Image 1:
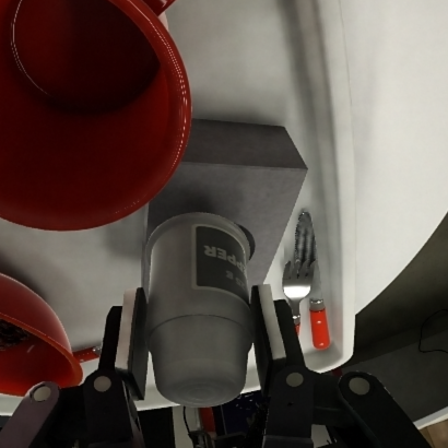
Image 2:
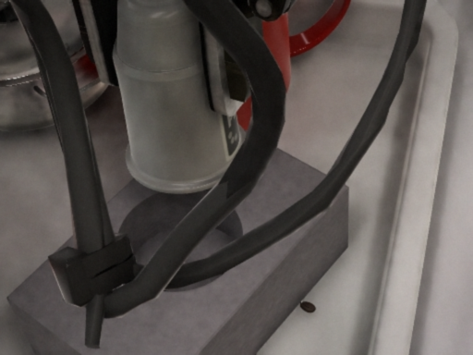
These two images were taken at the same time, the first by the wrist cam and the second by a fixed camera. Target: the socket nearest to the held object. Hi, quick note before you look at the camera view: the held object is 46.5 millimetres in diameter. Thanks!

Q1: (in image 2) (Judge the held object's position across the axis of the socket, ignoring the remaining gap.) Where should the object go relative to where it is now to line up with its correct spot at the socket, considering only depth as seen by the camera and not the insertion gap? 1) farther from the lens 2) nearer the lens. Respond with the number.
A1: 2

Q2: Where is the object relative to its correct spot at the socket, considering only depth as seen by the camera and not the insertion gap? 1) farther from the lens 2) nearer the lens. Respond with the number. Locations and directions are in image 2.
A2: 1

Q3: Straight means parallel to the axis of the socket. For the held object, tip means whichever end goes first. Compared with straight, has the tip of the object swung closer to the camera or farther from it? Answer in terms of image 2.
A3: closer

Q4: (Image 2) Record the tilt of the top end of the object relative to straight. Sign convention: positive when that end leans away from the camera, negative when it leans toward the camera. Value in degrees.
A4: 9°

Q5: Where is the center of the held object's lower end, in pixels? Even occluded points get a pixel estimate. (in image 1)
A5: (198, 252)

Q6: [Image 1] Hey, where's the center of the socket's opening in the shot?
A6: (210, 252)

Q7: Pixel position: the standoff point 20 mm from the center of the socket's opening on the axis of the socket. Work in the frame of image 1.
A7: (215, 281)

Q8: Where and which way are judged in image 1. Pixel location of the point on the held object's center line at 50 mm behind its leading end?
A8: (199, 343)

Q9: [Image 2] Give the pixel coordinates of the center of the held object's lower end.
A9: (187, 153)

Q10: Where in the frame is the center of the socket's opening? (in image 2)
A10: (179, 237)

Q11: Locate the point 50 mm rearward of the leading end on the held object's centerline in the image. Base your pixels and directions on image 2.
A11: (168, 43)

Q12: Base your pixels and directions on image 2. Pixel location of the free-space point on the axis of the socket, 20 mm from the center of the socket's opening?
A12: (172, 205)

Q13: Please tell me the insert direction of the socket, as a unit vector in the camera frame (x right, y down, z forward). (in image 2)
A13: [0.08, 0.63, 0.77]

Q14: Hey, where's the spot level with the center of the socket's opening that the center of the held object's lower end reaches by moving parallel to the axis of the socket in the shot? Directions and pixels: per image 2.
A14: (193, 186)

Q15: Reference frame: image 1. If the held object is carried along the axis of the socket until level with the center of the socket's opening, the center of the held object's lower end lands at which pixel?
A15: (194, 222)
